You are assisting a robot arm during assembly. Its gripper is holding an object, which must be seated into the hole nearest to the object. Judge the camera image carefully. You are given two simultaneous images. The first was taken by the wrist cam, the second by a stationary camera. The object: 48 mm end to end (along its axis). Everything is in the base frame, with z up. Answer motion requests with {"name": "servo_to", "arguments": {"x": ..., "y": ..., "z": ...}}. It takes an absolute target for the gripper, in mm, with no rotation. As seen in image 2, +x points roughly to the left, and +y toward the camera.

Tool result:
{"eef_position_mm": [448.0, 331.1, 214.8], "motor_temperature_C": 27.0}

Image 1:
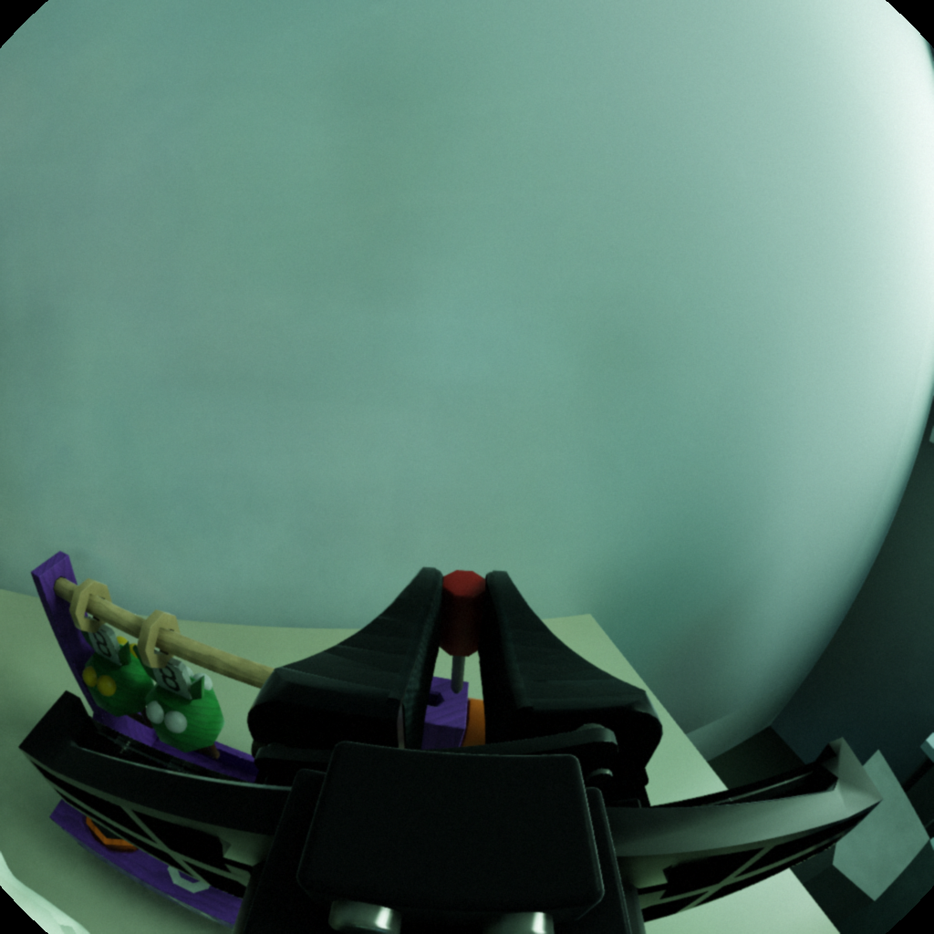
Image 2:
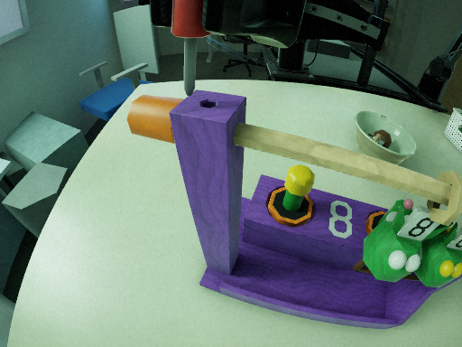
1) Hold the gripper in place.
{"name": "servo_to", "arguments": {"x": 448.0, "y": 331.1, "z": 214.8}}
